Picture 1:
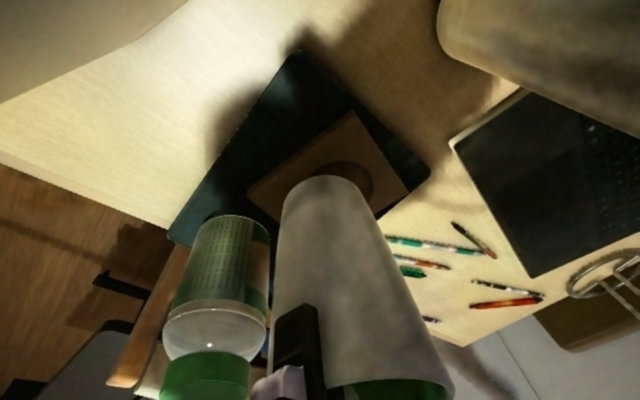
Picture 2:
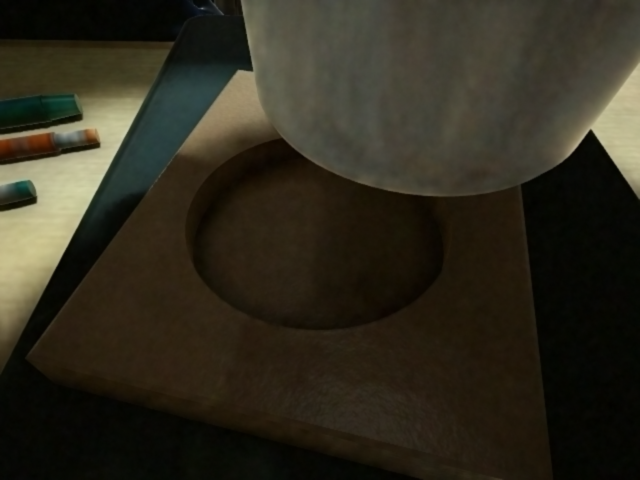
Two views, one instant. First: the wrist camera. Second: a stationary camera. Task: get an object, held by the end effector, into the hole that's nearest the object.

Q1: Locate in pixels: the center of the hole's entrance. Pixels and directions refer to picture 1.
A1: [338, 192]

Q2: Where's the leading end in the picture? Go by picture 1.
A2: [323, 207]

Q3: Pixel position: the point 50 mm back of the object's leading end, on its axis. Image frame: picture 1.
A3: [331, 248]

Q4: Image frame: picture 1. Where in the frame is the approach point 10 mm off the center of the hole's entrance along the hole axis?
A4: [340, 198]

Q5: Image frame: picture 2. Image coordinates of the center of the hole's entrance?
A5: [318, 212]

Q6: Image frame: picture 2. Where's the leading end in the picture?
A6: [412, 96]

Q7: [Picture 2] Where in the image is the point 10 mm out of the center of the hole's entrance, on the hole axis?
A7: [319, 186]

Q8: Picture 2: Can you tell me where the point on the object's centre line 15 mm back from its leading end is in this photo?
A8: [426, 31]

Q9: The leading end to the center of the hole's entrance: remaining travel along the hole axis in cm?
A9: 3.41 cm

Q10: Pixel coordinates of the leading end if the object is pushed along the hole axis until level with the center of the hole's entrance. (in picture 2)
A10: [392, 201]

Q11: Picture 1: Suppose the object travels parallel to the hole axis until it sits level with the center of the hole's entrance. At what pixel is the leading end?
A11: [319, 186]

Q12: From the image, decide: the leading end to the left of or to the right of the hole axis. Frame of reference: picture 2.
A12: Right

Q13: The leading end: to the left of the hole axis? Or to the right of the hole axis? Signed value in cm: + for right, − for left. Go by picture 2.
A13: 2.11

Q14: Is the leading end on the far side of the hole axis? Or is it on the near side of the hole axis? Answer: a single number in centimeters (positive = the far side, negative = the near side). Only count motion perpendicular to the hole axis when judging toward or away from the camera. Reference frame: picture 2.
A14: 0.76

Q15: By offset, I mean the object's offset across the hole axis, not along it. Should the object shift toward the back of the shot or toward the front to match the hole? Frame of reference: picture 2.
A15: Toward the front

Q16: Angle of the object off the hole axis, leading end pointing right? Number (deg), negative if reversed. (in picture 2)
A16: -1

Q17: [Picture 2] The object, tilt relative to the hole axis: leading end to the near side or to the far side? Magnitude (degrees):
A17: 0°

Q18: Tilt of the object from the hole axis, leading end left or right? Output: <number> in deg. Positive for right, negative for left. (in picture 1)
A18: 0
